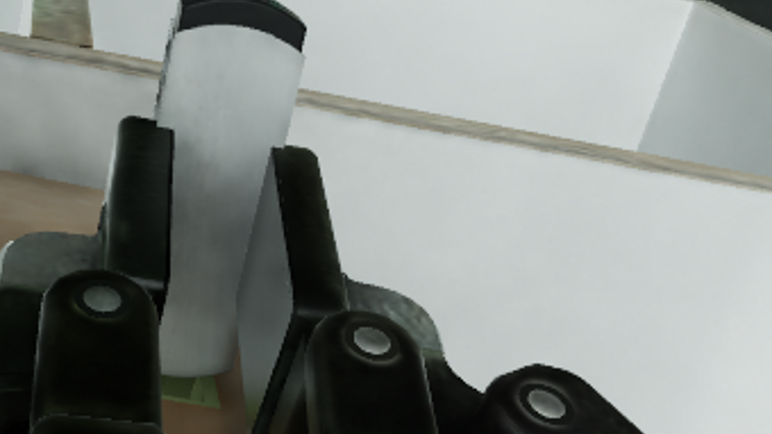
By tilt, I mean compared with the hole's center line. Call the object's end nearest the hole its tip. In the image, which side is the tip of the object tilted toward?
Right
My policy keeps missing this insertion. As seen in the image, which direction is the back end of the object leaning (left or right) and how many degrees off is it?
Left, 3.1 degrees
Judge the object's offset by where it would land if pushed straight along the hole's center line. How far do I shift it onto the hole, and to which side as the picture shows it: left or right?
3.8 mm to the left
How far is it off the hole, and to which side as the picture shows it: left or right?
3.8 mm to the right
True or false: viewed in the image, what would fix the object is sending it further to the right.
False
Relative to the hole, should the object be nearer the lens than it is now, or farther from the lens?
Nearer
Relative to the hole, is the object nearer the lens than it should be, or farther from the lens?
Farther
